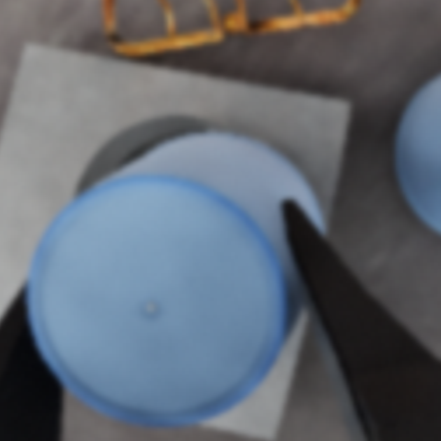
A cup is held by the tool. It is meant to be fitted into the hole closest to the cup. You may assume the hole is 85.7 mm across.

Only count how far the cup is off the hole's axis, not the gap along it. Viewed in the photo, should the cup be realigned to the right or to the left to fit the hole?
Left
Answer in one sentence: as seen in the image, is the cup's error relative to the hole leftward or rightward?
Its error is rightward.
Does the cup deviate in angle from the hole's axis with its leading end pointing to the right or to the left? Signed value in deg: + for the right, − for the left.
0
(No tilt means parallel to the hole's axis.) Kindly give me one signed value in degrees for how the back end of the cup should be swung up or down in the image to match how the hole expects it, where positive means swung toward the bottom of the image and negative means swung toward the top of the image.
-5°
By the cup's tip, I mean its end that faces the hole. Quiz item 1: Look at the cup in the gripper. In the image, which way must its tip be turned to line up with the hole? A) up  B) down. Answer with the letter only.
B
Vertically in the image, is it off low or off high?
Low
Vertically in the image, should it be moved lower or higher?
Higher
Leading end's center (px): (211, 243)
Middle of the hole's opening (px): (174, 222)
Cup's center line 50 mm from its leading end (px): (191, 264)
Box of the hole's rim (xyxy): [70, 115, 284, 329]
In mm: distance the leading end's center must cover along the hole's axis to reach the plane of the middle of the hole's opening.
Can't tell exactly when looking along the axis: about 0 to 19 mm. A look from the side would help.
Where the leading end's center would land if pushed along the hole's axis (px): (214, 242)
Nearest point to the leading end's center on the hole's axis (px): (170, 222)
